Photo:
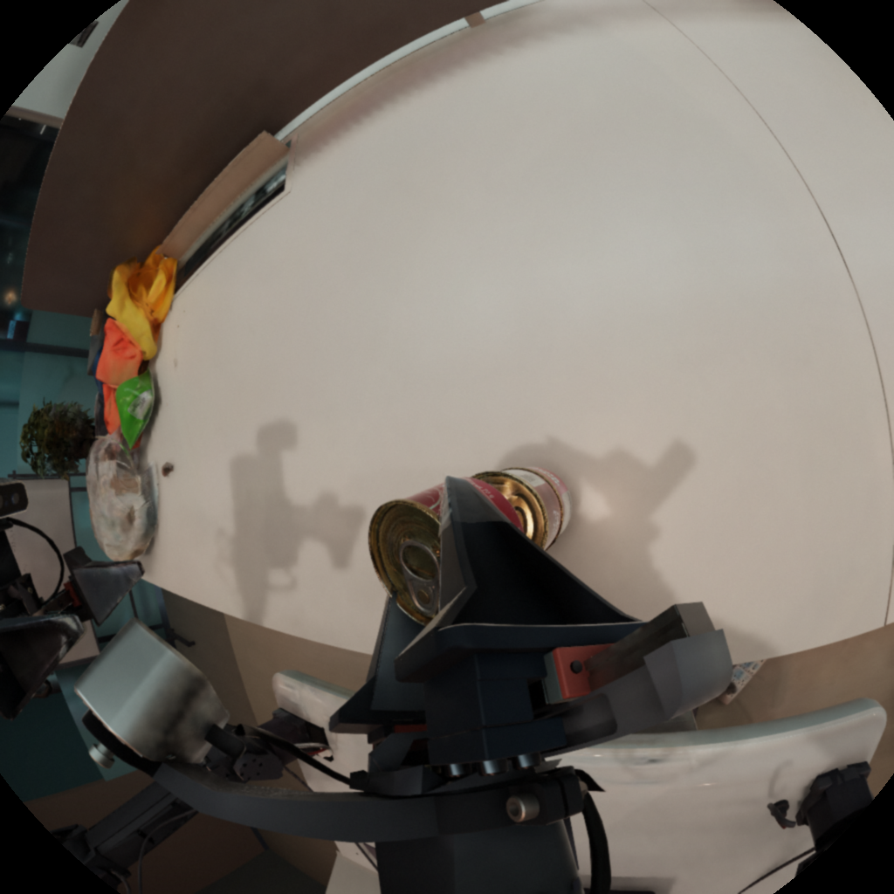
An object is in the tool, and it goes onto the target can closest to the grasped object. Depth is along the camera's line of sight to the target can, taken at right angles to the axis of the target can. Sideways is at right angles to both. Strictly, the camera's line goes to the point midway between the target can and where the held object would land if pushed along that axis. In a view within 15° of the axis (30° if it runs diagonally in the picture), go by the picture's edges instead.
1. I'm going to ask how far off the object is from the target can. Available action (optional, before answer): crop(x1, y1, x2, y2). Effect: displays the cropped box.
crop(390, 410, 610, 630)
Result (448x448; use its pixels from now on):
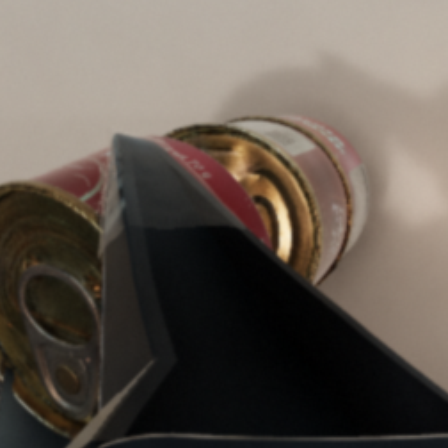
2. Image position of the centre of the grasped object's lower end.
[176, 250]
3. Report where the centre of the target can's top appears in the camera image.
[210, 236]
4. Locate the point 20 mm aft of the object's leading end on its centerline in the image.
[117, 286]
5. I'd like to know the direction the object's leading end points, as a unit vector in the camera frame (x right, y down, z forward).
[0.65, -0.20, 0.73]
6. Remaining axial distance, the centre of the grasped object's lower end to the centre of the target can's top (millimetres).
19.6 mm
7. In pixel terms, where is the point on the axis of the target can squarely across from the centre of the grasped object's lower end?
[177, 252]
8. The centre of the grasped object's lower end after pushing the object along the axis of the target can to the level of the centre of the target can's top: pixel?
[209, 234]
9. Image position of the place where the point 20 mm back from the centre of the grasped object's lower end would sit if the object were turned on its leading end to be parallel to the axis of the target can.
[135, 270]
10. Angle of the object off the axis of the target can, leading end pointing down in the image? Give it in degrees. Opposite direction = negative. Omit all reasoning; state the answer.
-4
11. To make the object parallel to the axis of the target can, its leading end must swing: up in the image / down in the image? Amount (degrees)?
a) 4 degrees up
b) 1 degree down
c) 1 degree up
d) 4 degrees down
d
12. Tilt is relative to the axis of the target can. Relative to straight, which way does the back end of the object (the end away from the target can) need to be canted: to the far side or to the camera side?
Camera side
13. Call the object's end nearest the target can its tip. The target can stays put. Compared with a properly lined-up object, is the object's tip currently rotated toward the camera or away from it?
The tip is rotated 17° toward the camera.
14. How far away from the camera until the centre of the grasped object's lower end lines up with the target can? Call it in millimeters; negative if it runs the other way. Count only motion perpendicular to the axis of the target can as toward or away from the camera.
0.0
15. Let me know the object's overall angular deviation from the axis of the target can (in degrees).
18
